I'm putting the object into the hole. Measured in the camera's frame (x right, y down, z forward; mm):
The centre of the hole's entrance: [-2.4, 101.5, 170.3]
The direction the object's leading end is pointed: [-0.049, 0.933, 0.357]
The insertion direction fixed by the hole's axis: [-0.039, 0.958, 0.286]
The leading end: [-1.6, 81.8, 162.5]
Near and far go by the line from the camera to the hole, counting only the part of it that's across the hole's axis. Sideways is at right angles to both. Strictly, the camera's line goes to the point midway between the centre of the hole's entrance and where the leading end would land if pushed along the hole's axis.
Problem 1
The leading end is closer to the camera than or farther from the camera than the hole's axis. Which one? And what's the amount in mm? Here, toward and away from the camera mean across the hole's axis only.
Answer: Closer, 1.8 mm

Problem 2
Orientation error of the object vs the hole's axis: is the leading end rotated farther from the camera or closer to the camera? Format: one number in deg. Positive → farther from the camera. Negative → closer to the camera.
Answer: 4

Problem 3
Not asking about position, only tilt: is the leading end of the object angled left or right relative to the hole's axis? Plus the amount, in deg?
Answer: Left, 1°
